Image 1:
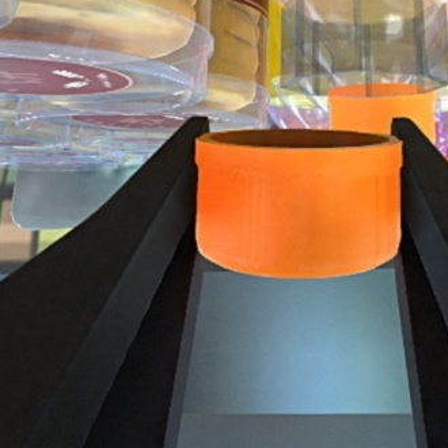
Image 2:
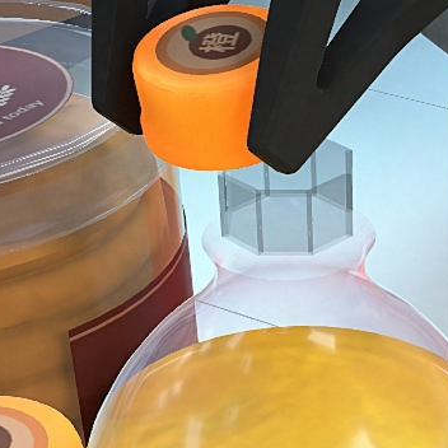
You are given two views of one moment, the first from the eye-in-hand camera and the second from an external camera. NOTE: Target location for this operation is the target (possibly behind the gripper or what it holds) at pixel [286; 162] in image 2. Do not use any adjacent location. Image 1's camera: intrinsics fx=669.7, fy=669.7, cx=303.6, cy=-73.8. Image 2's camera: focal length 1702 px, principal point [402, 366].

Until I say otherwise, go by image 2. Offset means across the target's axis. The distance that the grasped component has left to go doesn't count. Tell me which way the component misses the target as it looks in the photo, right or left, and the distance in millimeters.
Left, 9.9 millimeters

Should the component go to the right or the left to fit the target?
It should go to the right.

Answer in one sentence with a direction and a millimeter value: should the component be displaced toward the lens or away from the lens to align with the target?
It should be displaced 3.4 mm toward the lens.

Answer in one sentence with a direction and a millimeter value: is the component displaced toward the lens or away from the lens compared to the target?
It is displaced 3.4 mm away from the lens.

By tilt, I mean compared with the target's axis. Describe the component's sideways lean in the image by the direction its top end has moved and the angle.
Left, 7°

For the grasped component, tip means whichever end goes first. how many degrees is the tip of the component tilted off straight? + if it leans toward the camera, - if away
-8°
